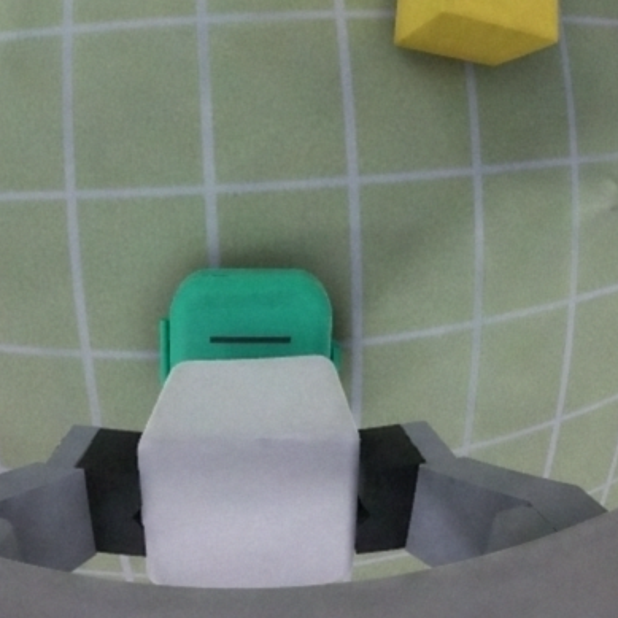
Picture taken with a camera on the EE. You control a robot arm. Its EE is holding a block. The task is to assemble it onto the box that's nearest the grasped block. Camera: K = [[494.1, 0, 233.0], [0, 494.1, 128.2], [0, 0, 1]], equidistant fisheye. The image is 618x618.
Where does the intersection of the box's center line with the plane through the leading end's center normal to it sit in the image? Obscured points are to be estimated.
[254, 428]

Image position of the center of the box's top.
[249, 386]

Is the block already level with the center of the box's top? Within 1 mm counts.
No

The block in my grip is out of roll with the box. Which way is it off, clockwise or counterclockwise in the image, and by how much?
Counterclockwise, by 2°.

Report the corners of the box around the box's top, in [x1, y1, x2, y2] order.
[175, 297, 326, 460]

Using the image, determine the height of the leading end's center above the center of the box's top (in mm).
21

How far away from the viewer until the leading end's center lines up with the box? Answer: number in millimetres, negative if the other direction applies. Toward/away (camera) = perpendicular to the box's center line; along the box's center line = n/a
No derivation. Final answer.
0

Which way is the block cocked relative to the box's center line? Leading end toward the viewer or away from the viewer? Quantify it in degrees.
6° away

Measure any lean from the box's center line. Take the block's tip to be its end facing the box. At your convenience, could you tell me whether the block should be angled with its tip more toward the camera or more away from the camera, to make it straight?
Toward

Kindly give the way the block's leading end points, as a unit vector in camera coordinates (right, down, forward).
[0.01, 0.17, 0.99]

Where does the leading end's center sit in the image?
[252, 429]

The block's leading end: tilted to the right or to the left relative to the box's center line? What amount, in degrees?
1° right

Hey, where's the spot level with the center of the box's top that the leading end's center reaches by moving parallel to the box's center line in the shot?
[248, 386]

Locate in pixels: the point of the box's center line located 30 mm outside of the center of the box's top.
[256, 451]

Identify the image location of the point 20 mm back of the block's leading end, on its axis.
[256, 476]
